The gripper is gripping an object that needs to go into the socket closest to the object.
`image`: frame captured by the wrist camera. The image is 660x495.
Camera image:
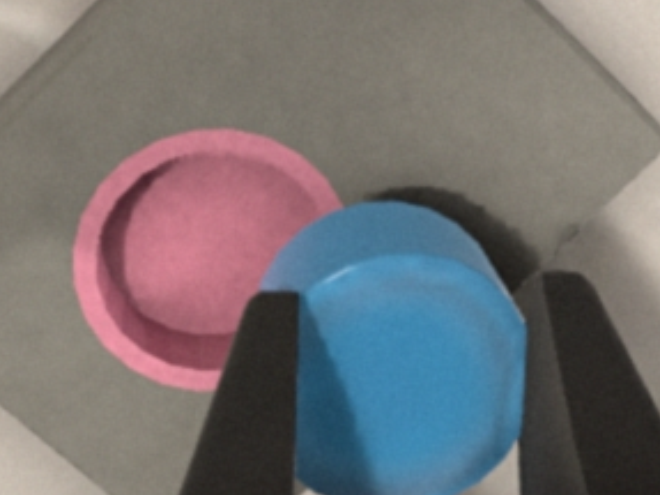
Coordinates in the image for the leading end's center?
(376, 316)
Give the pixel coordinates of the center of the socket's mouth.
(214, 262)
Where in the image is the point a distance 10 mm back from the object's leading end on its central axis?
(396, 377)
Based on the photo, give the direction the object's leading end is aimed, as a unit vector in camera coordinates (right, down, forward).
[-0.11, -0.21, 0.97]
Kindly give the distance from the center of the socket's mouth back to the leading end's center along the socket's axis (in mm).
15
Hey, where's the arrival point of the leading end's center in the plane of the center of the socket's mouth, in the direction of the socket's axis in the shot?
(354, 239)
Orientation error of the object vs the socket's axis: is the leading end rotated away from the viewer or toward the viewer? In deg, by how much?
1° away
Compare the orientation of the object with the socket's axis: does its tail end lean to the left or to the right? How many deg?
1° right
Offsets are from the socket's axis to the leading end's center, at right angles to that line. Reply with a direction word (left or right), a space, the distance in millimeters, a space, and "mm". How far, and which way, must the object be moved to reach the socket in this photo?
left 12 mm
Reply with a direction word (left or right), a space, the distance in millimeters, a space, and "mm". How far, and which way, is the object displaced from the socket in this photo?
right 12 mm
